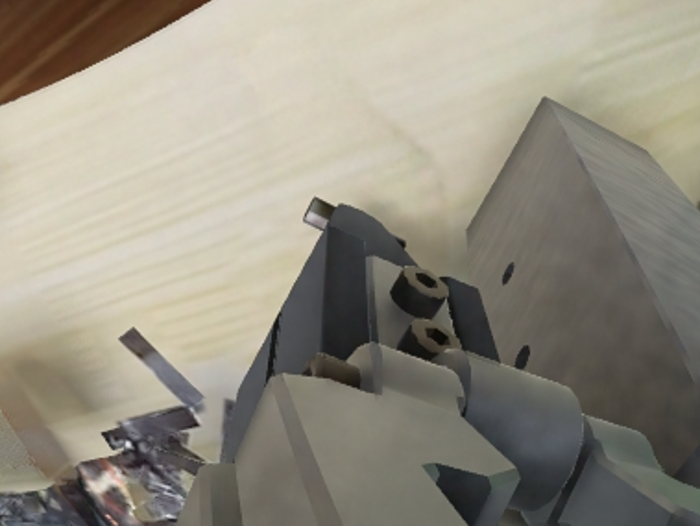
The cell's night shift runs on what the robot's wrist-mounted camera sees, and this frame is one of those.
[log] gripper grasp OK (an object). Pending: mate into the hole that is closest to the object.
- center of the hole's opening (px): (521, 359)
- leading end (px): (399, 253)
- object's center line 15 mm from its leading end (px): (316, 212)
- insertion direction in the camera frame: [0.89, 0.45, 0.07]
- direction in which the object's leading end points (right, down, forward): [0.88, 0.46, 0.14]
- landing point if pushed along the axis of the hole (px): (534, 315)
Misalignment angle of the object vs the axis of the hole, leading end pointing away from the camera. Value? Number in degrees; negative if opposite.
4
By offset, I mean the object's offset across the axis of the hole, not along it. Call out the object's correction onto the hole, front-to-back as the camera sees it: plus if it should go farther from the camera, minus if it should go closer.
-3.5 mm
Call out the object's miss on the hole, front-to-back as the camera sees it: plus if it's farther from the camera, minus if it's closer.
+3.5 mm
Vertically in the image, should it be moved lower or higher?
Lower
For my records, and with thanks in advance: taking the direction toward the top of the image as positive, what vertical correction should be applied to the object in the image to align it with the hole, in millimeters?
-7.5 mm
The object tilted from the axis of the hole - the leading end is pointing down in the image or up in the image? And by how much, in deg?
0°
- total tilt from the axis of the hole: 4°
